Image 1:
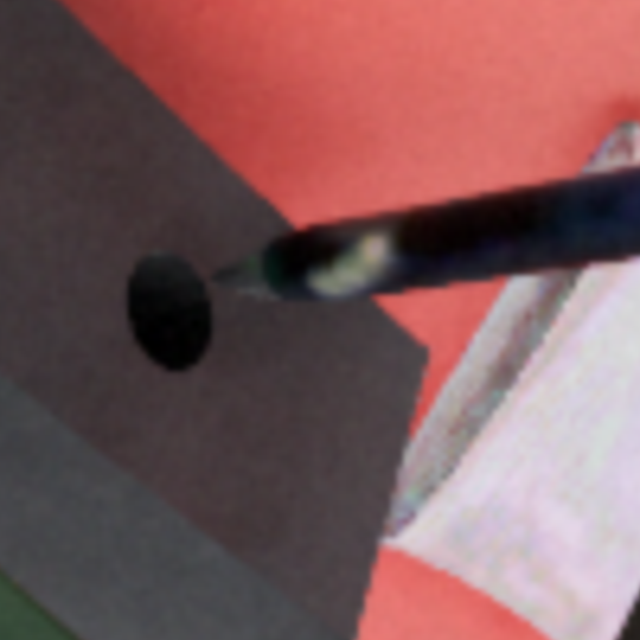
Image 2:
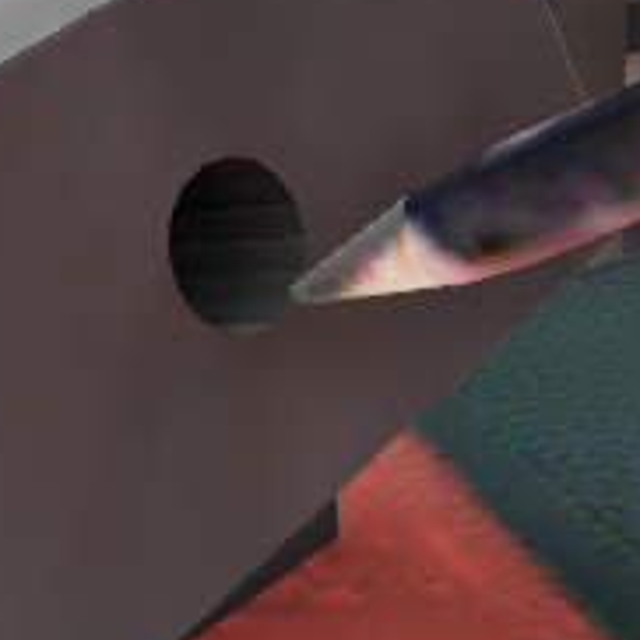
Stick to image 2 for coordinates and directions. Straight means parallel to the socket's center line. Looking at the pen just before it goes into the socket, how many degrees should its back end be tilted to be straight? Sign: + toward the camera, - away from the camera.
+3°

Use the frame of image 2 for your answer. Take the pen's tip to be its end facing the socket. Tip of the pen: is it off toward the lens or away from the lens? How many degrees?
Toward the lens, 3°

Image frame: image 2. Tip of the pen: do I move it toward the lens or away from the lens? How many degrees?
Away from the lens, 3°

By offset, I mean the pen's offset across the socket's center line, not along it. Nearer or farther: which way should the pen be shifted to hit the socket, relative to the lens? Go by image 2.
Nearer

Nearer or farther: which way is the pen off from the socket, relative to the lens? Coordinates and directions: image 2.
Farther

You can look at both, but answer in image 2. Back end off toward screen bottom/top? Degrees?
Toward screen top, 15°

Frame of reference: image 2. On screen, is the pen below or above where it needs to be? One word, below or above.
below

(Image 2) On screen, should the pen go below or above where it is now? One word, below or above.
above

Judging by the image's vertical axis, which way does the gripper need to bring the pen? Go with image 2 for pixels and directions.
Up
